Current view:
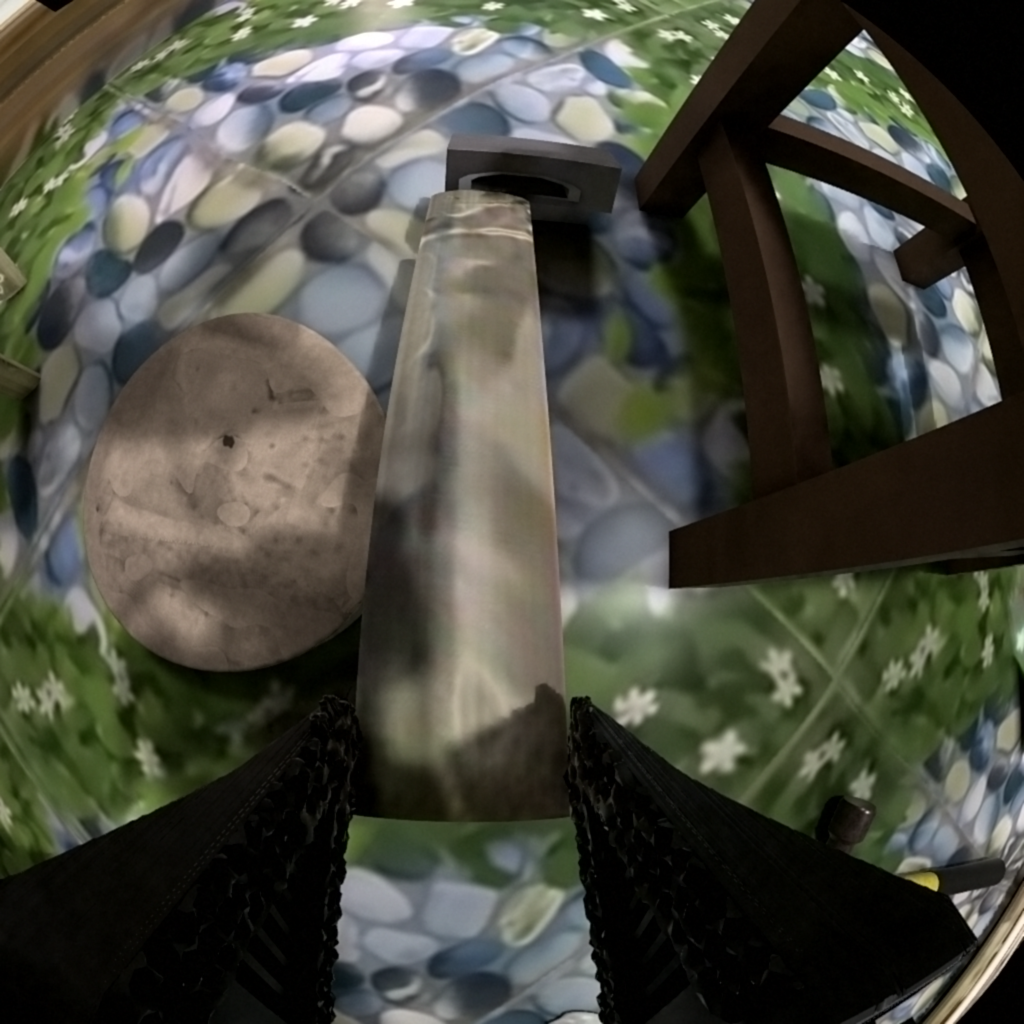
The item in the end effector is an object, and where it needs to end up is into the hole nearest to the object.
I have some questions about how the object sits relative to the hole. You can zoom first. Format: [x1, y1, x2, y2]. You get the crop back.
[250, 140, 570, 460]
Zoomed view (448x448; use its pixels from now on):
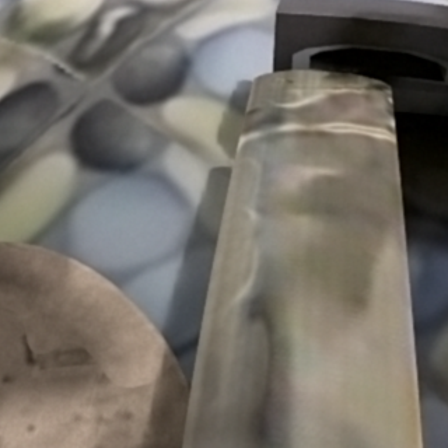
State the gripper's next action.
Tilt the object's back end 6 deg towards the camera, pivoting on its leading end. Move the object 19.2 mm right and 5.4 mm towards the camera. Then slide it straight in.
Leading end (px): (322, 82)
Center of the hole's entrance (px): (378, 62)
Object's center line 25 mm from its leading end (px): (320, 114)
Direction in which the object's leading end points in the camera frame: [-0.02, -0.87, 0.49]
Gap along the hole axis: 4.9 mm
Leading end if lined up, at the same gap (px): (379, 66)
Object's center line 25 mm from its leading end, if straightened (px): (320, 107)
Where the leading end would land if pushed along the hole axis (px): (322, 77)
